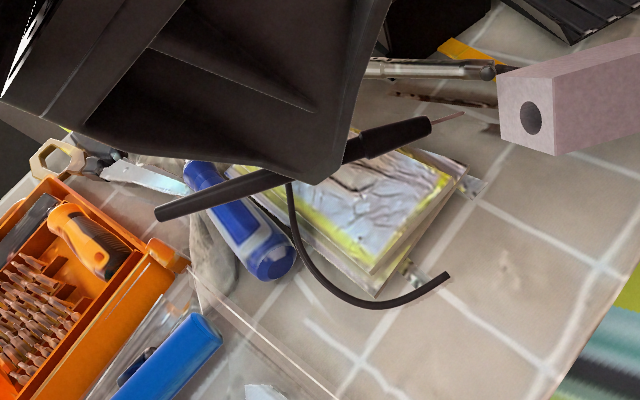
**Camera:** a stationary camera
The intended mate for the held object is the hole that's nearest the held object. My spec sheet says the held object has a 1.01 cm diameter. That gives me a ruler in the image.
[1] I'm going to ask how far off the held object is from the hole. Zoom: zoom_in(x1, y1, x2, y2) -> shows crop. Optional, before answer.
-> zoom_in(360, 0, 580, 220)
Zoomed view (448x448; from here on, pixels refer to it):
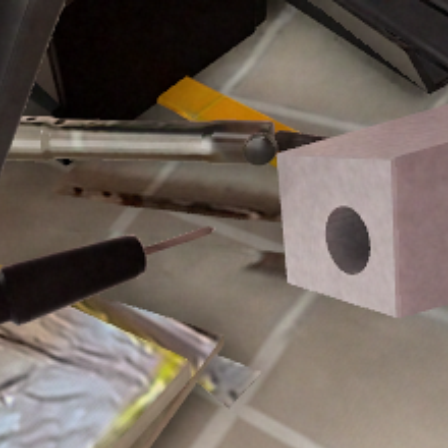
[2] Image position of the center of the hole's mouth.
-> (347, 240)
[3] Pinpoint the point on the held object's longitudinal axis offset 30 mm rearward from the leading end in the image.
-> (43, 286)
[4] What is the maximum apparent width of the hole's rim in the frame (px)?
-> 70 px
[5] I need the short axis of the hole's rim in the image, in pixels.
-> 43 px
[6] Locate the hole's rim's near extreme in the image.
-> (369, 235)
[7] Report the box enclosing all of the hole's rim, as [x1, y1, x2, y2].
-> [325, 205, 370, 275]
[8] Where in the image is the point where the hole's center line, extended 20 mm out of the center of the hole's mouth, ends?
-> (228, 275)
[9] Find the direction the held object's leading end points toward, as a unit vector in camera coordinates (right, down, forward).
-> [0.95, -0.31, -0.05]
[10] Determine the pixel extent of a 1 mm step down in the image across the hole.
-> 6.2
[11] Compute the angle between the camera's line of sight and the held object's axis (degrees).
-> 69°
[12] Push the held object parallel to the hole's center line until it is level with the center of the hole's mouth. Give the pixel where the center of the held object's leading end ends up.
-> (320, 197)
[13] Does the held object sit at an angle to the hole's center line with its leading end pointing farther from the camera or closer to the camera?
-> Closer
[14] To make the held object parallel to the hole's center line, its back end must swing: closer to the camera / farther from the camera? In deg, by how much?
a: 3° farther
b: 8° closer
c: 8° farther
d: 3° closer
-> d
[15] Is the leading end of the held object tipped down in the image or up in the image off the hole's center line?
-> Up
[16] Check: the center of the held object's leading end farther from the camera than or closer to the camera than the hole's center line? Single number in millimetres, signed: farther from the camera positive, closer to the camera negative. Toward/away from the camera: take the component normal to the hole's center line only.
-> 4
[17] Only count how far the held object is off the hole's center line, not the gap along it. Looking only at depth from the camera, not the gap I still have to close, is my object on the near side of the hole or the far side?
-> It's on the far side.
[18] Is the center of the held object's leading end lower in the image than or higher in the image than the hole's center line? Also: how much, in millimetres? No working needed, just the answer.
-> Higher, 8 mm
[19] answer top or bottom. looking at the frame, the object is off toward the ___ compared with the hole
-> top
